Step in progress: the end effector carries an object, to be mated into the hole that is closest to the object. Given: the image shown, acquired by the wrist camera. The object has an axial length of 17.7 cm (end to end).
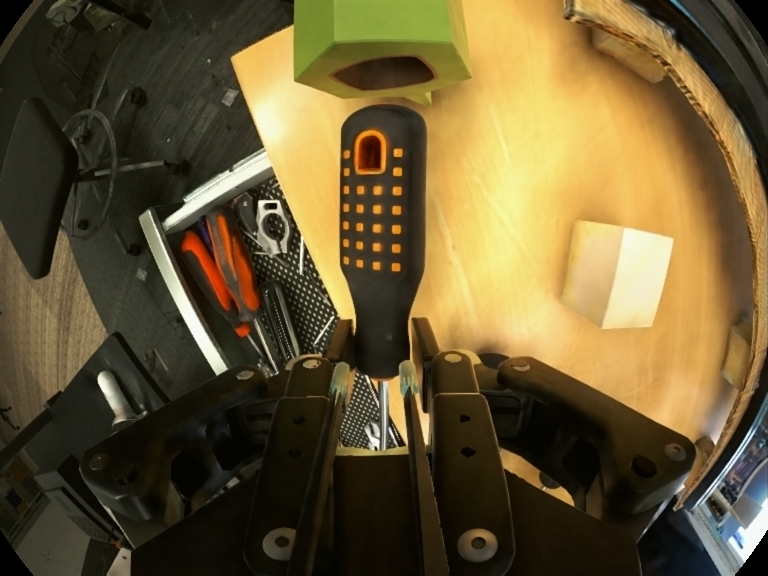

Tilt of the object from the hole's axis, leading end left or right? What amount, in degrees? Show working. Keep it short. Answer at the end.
Leading end at [386, 104]
50 mm back along its center line: [385, 237]
If it were straight, that would be at [393, 237]
The difference has a component of 8.3 px left
At about 2.7 px/mm, that's 8.3 / 2.7 = 3.1 mm
Its rear end leans asin(3.1 / 50) = 4° that way, so its leading end points right
Answer: 4 degrees right
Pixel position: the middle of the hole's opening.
[385, 75]
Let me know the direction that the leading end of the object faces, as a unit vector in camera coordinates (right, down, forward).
[0.01, -0.96, -0.28]
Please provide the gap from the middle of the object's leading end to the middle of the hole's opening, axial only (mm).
11.2
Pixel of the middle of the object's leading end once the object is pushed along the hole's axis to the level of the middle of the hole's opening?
[384, 77]
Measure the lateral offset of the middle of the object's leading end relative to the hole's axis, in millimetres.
2.7
